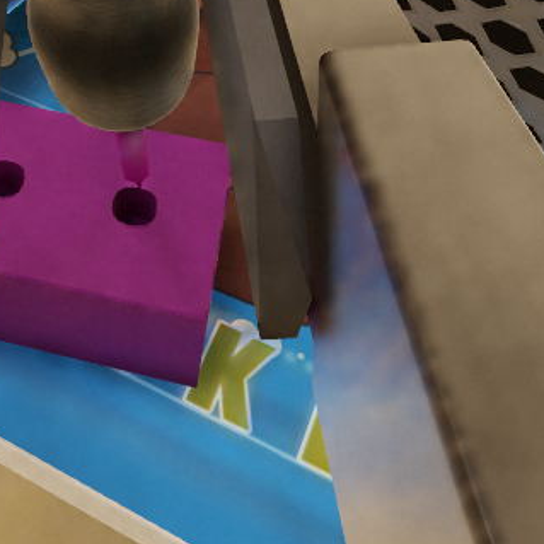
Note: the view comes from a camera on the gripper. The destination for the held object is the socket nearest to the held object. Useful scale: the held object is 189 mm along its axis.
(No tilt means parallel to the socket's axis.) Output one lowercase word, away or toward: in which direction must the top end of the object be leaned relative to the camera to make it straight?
away
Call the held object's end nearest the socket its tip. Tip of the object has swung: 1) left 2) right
2
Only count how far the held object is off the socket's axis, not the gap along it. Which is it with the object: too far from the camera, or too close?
Too far from the camera, 2 mm.
